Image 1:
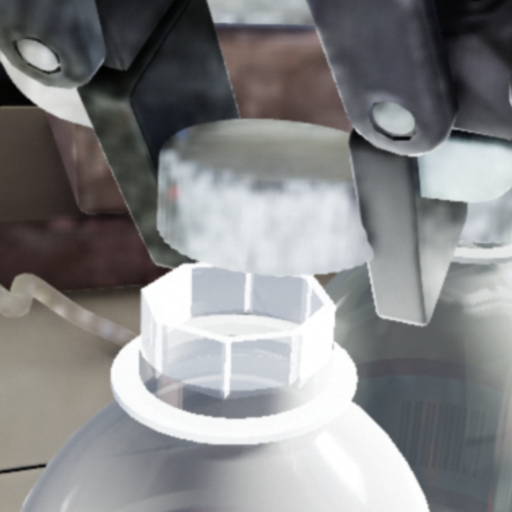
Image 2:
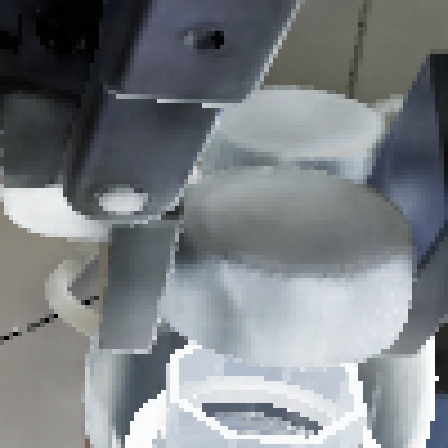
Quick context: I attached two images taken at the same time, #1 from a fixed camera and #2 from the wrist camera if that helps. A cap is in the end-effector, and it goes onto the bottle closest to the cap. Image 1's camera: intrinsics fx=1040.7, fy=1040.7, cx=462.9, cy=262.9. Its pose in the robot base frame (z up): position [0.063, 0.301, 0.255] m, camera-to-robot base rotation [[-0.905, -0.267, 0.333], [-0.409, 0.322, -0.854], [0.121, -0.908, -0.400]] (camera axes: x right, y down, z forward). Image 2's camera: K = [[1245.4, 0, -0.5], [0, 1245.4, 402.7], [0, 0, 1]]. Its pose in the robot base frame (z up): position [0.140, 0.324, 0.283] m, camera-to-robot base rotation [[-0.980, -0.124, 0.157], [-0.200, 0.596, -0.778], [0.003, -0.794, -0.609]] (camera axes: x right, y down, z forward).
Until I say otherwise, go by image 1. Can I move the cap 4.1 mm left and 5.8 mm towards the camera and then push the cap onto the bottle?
Yes. It's already straight, so go ahead.
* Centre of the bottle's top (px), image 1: (239, 297)
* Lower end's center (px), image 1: (274, 230)
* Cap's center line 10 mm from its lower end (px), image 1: (279, 158)
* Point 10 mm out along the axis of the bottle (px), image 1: (242, 225)
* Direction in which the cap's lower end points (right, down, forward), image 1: [-0.13, 0.92, 0.38]
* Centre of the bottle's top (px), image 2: (265, 381)
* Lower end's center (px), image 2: (277, 301)
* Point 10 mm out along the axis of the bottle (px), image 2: (276, 312)
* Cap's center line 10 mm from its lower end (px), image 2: (288, 227)
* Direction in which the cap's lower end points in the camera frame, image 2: [0.00, 0.81, 0.59]
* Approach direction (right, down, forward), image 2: [0.00, 0.79, 0.61]
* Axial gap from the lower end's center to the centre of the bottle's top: 7.1 mm
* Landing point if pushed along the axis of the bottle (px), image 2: (269, 349)
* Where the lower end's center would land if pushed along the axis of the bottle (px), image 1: (272, 279)
